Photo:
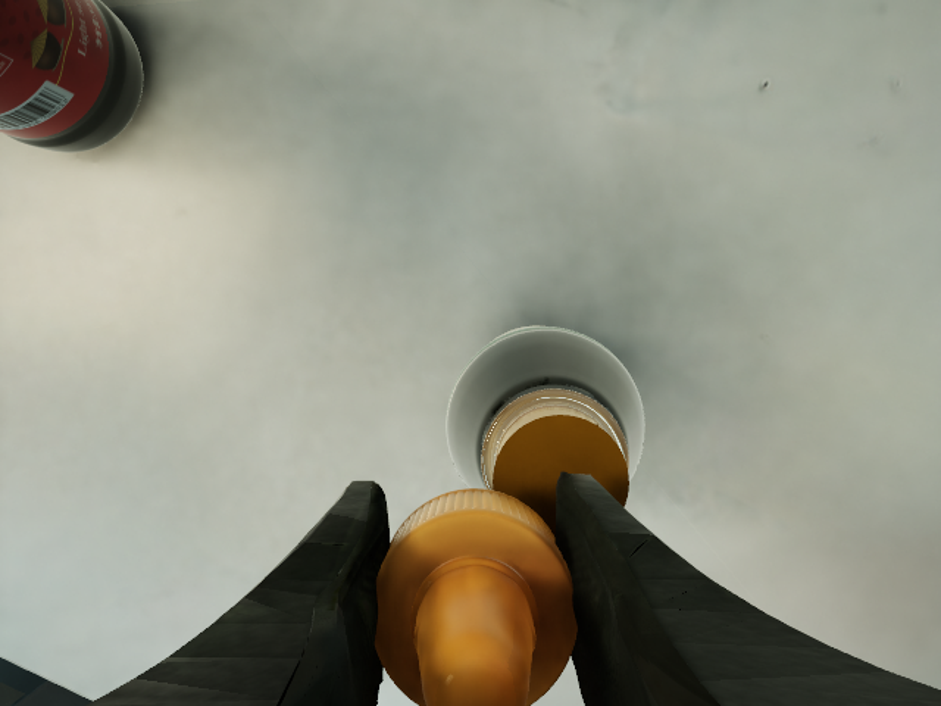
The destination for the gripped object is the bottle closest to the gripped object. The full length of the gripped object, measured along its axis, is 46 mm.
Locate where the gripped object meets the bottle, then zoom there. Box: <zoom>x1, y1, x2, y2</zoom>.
<zoom>240, 226, 720, 706</zoom>
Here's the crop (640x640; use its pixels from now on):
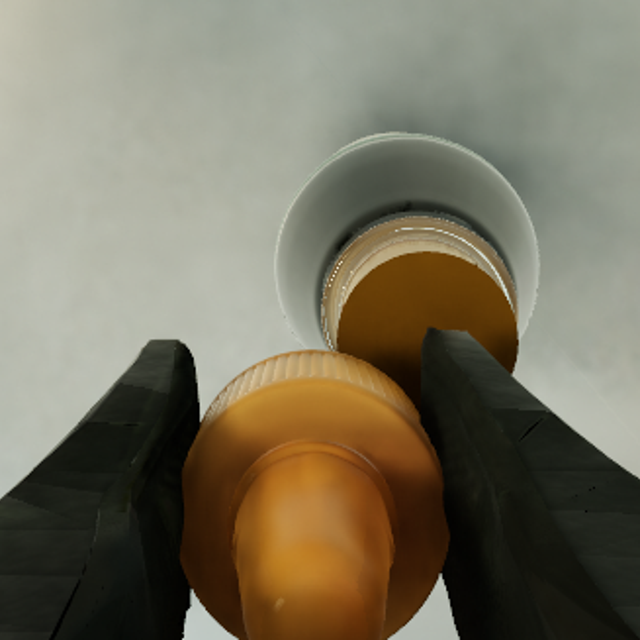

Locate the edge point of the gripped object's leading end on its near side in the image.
(308, 348)

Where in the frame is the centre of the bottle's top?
(427, 341)

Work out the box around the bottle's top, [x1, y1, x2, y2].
[337, 252, 517, 429]

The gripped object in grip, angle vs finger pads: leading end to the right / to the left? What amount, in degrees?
1° right

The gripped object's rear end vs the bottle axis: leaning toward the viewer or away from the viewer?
Toward

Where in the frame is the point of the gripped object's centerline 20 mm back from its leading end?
(312, 523)

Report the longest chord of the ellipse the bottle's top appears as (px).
184

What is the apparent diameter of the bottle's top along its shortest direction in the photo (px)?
177

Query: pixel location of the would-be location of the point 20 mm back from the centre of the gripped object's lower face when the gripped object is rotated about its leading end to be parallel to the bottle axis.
(300, 542)

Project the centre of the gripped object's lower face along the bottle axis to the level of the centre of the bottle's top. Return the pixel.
(317, 436)

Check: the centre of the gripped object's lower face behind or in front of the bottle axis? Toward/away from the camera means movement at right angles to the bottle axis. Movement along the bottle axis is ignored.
Behind

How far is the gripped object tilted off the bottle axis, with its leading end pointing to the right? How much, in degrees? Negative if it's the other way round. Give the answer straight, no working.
-4

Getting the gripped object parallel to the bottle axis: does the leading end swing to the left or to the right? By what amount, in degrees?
4° right

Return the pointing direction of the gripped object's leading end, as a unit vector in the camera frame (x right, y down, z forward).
[0.00, 0.05, 1.00]

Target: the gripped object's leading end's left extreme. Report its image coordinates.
(190, 474)

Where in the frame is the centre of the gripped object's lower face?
(311, 471)
